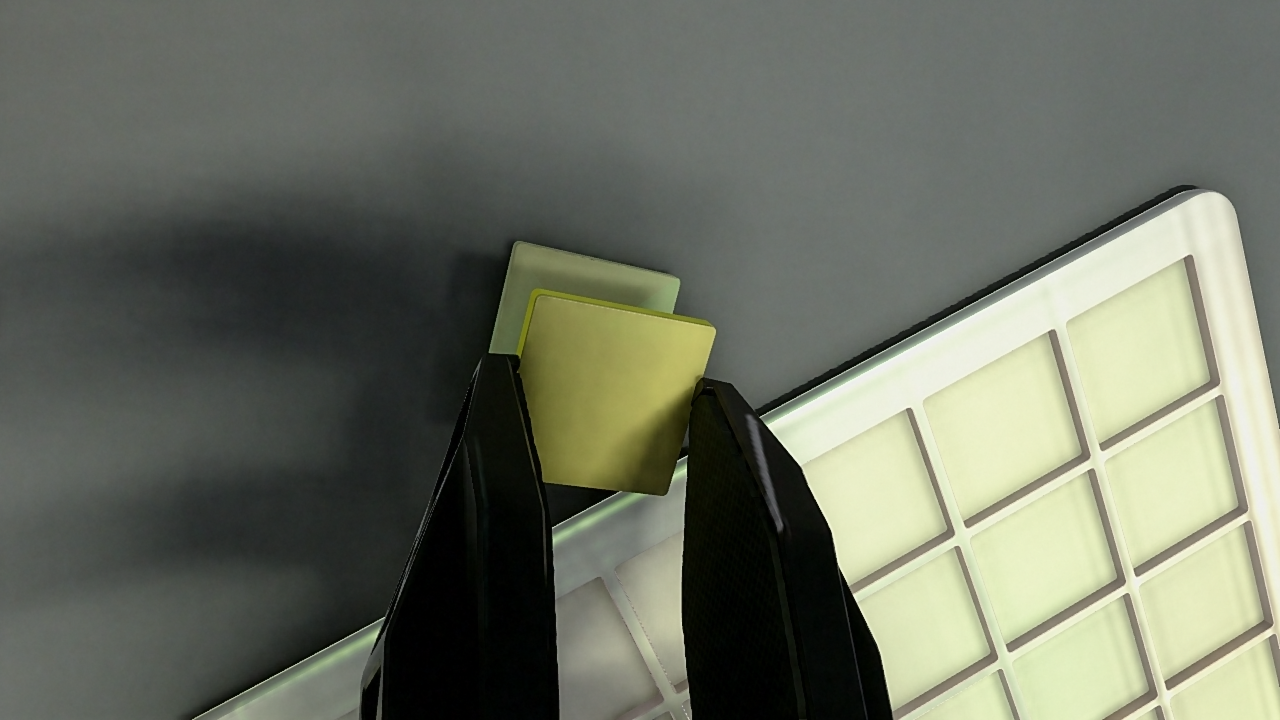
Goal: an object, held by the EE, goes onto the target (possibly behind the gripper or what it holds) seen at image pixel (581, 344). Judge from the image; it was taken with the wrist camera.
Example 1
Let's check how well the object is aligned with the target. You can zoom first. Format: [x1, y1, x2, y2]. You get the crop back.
[360, 130, 750, 520]
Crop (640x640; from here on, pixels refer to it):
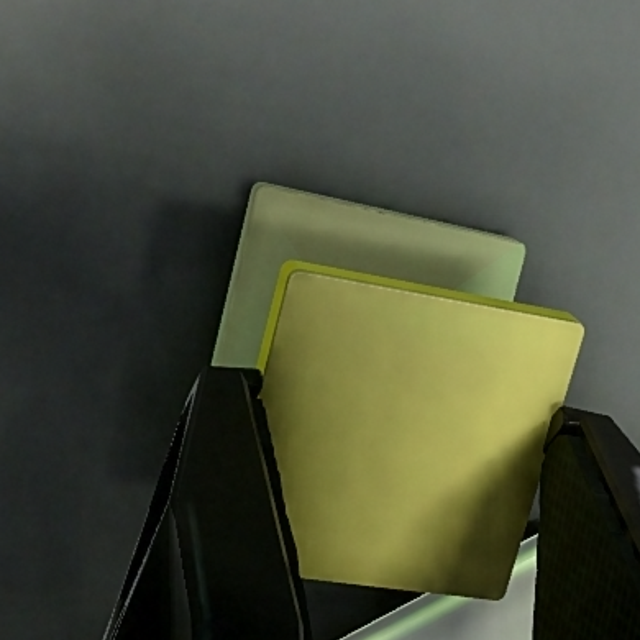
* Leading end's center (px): [393, 431]
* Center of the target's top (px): [363, 352]
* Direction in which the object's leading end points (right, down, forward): [-0.30, -0.33, 0.89]
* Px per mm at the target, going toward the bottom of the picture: 10.3
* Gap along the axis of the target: 15.1 mm
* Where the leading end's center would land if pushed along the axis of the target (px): [355, 387]
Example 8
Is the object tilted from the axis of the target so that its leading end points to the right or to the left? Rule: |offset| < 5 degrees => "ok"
ok
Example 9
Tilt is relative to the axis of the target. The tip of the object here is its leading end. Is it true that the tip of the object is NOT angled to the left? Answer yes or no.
no
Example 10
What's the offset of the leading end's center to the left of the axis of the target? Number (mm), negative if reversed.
0.8
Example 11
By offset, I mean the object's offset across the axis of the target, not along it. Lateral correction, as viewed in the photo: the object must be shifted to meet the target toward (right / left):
Right
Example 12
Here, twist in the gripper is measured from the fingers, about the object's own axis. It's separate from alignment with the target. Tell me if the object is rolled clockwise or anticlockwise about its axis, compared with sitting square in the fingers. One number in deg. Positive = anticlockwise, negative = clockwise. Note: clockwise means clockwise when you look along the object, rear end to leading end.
0
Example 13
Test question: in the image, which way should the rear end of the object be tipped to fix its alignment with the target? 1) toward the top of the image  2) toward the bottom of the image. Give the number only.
1
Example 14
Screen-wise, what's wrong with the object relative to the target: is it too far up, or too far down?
It's too far down on the screen.
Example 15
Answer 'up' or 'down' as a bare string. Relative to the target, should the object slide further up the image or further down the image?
up
